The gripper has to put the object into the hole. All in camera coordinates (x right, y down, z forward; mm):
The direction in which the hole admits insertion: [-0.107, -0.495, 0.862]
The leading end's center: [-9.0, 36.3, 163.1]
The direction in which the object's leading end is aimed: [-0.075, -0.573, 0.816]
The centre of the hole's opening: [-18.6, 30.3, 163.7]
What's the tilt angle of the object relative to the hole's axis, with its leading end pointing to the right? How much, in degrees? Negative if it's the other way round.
2
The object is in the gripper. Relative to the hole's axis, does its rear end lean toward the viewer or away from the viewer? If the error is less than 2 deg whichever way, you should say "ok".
Away
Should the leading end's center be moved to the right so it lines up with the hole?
No
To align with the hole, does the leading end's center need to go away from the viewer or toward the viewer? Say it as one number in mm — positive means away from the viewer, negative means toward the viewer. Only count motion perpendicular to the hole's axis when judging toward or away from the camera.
-4.9
